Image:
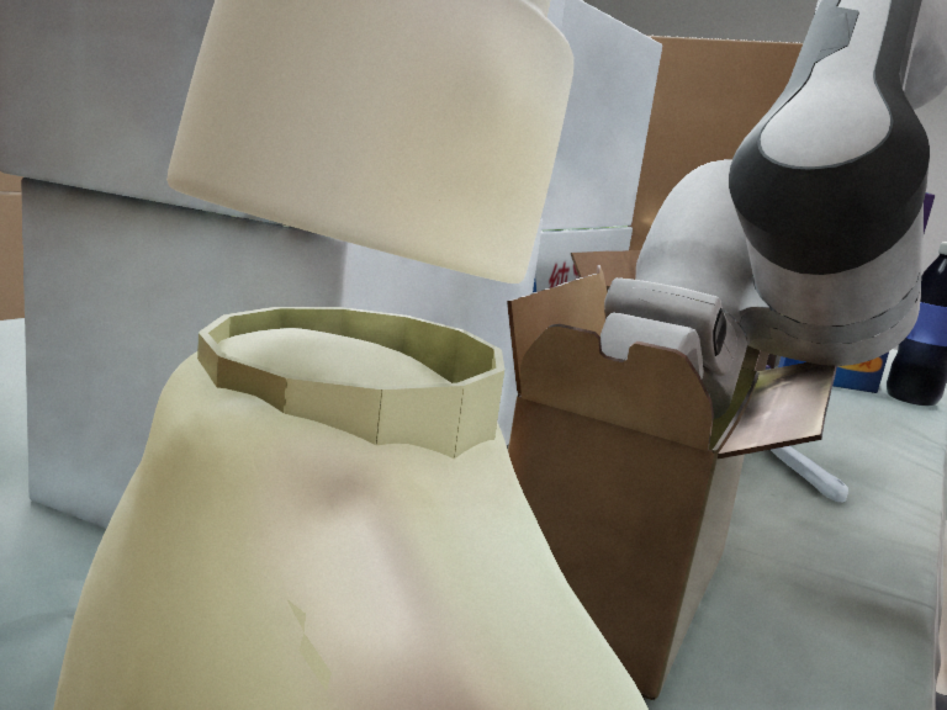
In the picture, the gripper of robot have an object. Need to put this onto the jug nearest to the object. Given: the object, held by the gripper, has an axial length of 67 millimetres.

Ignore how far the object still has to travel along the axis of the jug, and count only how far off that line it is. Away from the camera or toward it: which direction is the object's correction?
Away from the camera.
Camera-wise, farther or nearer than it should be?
Nearer
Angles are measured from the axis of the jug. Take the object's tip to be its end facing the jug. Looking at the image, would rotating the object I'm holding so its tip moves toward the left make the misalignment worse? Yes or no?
Yes
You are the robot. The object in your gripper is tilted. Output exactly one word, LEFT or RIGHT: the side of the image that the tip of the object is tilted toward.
LEFT
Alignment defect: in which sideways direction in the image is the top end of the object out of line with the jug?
Right
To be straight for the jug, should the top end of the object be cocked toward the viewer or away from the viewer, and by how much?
Toward the viewer, 6.4°
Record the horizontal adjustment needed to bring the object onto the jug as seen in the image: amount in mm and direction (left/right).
2.8 mm right
